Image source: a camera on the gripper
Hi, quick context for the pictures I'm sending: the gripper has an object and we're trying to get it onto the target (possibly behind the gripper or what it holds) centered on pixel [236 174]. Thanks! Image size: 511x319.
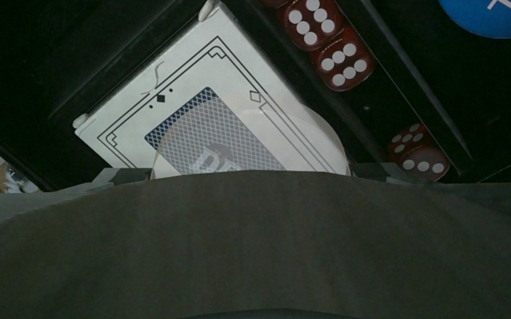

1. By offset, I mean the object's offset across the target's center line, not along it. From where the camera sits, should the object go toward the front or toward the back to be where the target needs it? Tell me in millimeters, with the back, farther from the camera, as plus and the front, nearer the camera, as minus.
+3.8 mm

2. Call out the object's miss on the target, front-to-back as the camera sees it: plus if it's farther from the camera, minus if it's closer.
-3.8 mm

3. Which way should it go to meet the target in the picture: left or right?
Left

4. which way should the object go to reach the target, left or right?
left

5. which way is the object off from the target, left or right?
right

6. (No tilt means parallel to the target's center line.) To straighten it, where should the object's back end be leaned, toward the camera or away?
It should be leaned toward the camera.

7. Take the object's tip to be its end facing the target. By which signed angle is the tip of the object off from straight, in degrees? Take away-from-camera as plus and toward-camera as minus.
-4°

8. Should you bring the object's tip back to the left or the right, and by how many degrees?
The right, 7°

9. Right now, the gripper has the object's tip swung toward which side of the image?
Left
